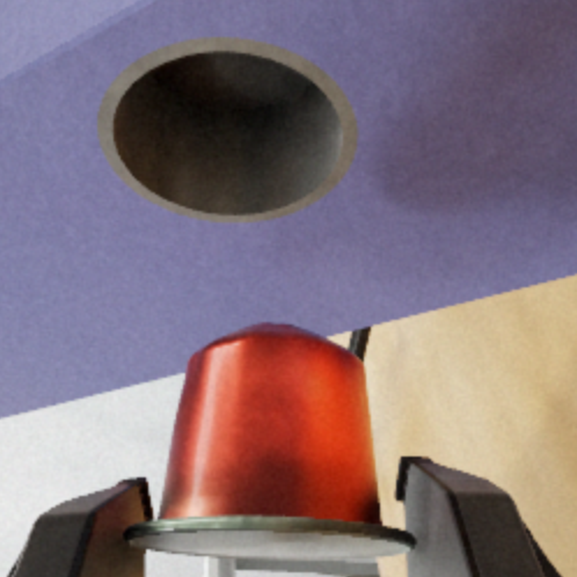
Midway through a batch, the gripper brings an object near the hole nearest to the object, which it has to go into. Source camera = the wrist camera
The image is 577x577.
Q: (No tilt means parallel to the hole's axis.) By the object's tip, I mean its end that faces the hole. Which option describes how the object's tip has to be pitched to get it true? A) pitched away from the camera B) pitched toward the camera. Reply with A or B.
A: A
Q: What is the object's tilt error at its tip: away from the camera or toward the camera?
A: The tip is off by 6.1° toward the camera.
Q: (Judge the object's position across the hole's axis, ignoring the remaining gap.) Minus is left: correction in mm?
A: -6.4 mm
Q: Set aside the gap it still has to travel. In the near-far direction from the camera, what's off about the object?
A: It's too far from the camera.
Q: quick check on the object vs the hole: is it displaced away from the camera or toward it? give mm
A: away from the camera, 10.7 mm
